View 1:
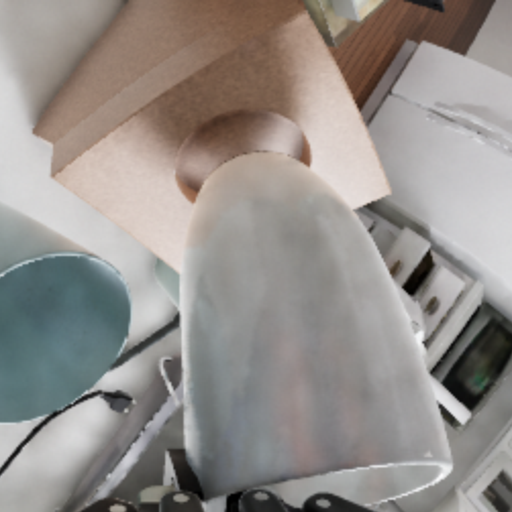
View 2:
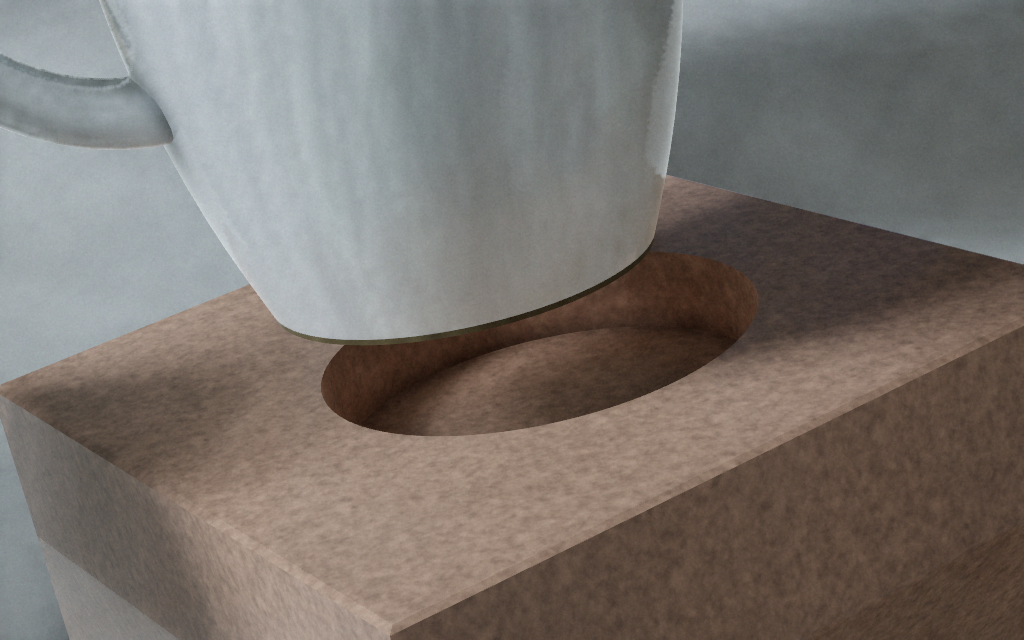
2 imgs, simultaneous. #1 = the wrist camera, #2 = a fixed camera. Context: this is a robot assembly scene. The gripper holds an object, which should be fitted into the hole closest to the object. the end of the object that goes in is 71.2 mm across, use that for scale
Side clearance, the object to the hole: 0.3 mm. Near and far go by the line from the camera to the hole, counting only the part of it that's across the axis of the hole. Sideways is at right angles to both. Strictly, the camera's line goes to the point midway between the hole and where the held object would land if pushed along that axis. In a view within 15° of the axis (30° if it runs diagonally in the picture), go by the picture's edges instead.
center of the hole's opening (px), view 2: (538, 337)
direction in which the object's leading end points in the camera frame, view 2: [0.21, 0.92, 0.33]
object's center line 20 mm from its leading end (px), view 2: (437, 151)

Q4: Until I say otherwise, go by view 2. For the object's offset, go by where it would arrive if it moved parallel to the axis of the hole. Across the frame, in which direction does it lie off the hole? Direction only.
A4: left

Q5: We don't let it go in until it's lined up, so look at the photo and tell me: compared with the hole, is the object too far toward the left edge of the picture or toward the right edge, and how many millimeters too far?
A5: Toward the left edge, 9.0 mm
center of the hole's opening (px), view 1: (244, 167)
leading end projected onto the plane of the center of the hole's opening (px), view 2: (485, 357)
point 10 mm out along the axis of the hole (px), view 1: (248, 179)
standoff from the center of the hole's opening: 14.9 mm

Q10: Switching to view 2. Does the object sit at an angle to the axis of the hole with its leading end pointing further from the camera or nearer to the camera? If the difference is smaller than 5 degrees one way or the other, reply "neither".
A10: neither
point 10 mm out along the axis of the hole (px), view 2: (525, 280)
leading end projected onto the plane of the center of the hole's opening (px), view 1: (251, 179)
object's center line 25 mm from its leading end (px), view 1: (268, 233)
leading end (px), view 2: (464, 271)

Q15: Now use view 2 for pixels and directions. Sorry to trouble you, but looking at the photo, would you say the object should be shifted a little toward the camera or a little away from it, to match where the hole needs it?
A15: away
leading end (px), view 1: (258, 198)

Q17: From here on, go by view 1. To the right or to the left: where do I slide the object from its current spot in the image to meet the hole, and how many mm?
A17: To the left, 1.3 mm

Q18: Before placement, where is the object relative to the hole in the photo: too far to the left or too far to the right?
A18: It's too far to the right.
